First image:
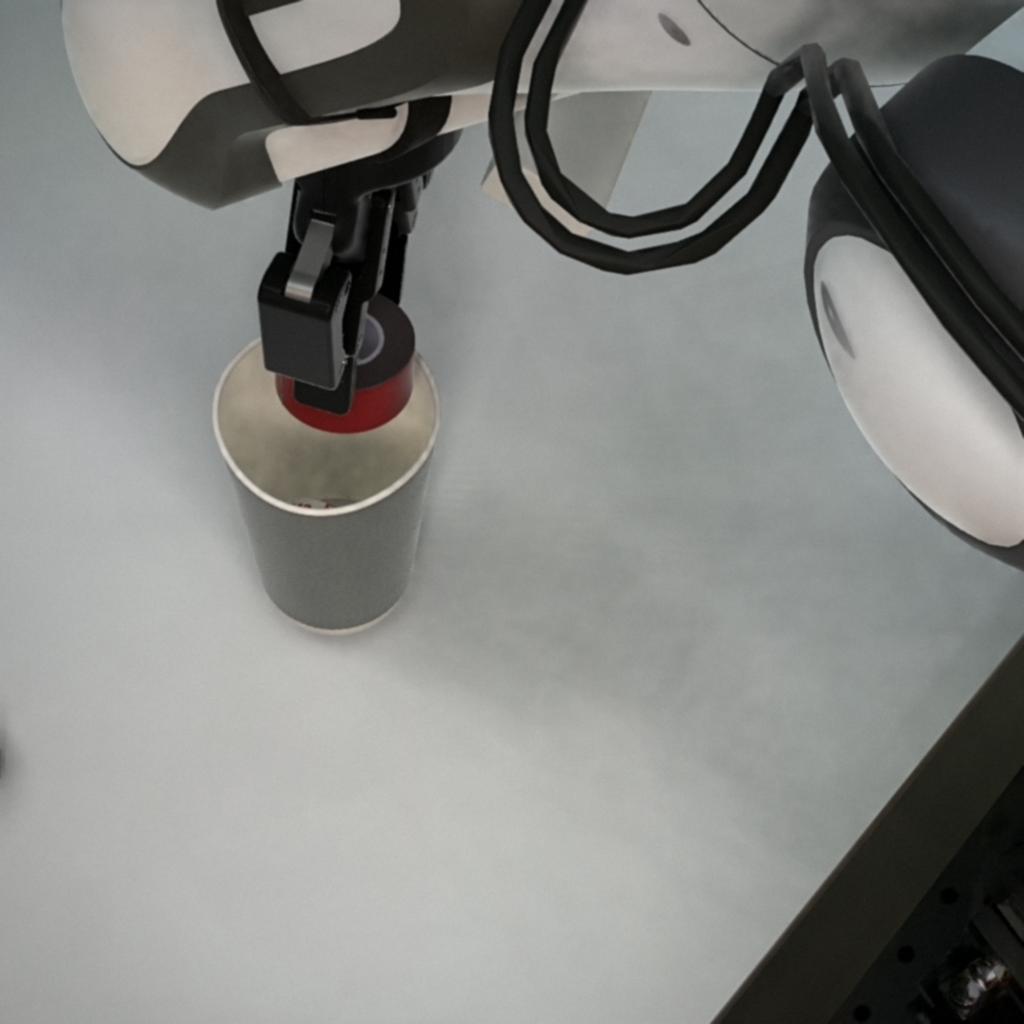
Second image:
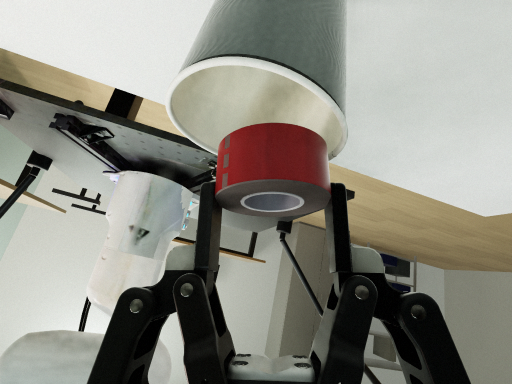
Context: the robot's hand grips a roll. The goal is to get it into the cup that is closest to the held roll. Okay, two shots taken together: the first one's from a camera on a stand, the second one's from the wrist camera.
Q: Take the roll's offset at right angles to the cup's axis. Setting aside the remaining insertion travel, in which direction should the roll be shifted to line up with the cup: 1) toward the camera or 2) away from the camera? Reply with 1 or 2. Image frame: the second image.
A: 1
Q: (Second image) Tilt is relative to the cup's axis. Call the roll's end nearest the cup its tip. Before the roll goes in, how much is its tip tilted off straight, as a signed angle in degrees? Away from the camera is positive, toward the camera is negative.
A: +3°
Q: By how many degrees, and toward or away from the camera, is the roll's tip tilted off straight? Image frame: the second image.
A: 3 degrees, away from the camera.
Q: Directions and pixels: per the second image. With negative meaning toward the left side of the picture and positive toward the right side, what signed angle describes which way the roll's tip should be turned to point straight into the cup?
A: +11°
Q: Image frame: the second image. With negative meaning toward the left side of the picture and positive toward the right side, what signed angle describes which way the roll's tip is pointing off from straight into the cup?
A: -11°
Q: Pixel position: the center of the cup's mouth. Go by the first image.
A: (326, 412)
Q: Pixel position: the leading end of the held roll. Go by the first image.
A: (343, 381)
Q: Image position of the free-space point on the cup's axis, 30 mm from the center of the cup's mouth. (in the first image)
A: (324, 373)
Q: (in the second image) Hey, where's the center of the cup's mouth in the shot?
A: (254, 131)
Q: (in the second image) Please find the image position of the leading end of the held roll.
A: (271, 153)
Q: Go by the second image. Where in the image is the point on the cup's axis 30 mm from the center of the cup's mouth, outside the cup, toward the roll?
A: (240, 187)
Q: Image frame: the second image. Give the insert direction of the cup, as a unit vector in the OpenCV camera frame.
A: [0.20, -0.93, 0.31]
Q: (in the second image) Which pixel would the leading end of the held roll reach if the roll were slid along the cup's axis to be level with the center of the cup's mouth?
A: (274, 138)
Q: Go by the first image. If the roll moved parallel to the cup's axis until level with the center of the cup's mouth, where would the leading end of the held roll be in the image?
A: (344, 393)
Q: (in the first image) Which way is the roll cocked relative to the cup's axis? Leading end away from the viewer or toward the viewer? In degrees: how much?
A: Toward, 10°
